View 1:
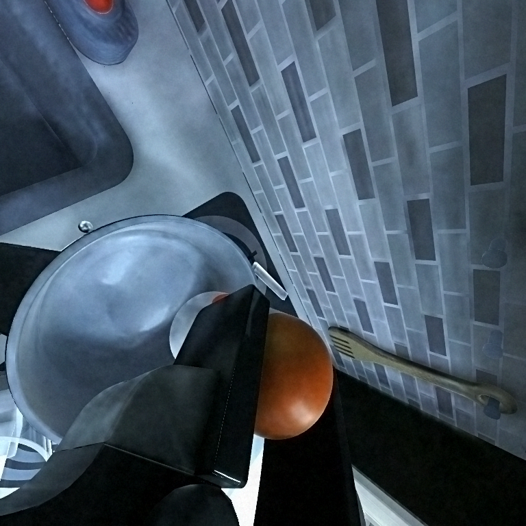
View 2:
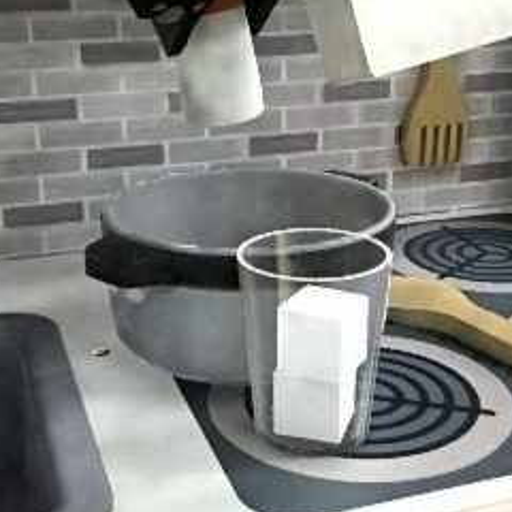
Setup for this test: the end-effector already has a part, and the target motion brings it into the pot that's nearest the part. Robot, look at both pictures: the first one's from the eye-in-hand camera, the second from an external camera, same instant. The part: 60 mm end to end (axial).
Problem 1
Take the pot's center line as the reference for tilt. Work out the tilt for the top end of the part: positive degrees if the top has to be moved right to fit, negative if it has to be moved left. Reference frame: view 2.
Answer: +7°
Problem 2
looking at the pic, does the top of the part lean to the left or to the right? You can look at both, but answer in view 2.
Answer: left
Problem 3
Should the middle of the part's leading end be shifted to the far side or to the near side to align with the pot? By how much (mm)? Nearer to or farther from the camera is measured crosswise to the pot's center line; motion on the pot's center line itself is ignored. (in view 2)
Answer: Near side, 5.9 mm
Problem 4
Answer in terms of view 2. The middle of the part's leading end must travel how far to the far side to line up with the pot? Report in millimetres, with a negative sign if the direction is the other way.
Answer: -5.9
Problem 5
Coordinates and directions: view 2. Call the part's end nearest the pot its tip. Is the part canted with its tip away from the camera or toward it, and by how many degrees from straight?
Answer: Tip away from the camera, 4°
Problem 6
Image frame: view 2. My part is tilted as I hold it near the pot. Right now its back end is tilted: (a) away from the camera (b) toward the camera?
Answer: b
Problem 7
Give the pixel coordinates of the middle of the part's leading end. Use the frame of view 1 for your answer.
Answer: (210, 330)
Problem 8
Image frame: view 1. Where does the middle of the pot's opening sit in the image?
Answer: (174, 331)
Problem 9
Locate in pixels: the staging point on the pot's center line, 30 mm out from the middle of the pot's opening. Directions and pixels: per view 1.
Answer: (197, 352)
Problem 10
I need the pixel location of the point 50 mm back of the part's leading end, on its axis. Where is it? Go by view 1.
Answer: (284, 375)
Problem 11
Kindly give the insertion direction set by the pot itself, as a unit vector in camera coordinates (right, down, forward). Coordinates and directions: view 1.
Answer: [-0.64, -0.08, 0.77]
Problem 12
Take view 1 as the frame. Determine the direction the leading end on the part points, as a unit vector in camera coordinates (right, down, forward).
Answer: [-0.55, 0.02, 0.83]
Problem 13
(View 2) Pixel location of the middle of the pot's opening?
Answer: (249, 202)
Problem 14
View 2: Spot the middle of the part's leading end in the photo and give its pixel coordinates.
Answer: (224, 116)
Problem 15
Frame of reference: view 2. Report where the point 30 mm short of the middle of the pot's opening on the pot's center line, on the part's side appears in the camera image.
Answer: (248, 133)
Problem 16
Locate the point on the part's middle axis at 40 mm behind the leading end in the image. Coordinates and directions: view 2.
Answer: (209, 22)
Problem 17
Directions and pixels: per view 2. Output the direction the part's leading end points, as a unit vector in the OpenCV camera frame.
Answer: [0.12, 0.93, 0.35]
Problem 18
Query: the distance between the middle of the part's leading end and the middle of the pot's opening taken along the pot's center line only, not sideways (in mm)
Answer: 36.5 mm
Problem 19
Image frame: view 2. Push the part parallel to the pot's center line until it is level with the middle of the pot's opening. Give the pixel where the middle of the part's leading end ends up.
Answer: (225, 199)
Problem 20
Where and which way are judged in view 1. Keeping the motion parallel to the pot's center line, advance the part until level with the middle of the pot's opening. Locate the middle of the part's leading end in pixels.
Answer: (179, 310)
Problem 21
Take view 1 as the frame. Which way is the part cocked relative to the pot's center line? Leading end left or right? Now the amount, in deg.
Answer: Right, 6 degrees
